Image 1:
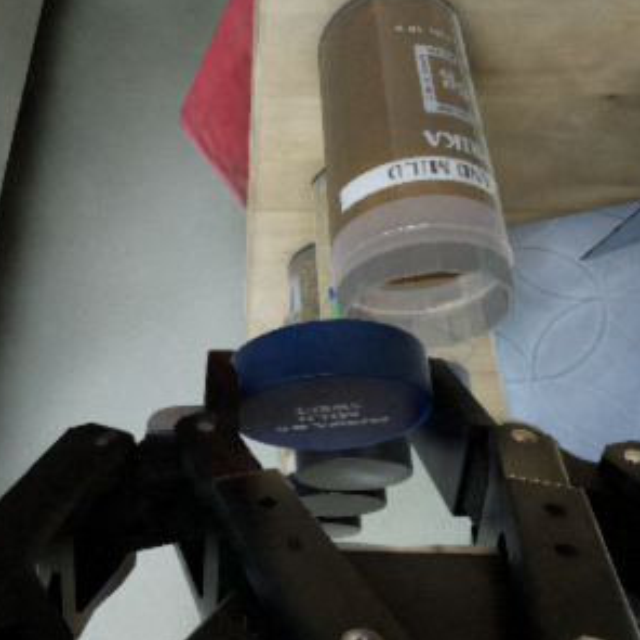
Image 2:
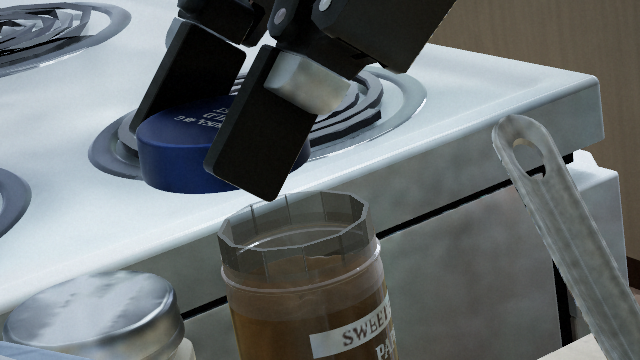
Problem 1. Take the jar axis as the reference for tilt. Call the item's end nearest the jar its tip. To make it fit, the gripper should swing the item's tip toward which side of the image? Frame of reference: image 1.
Right
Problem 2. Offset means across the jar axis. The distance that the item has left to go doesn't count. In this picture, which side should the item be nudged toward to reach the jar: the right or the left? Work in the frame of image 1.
It should be nudged toward the right.
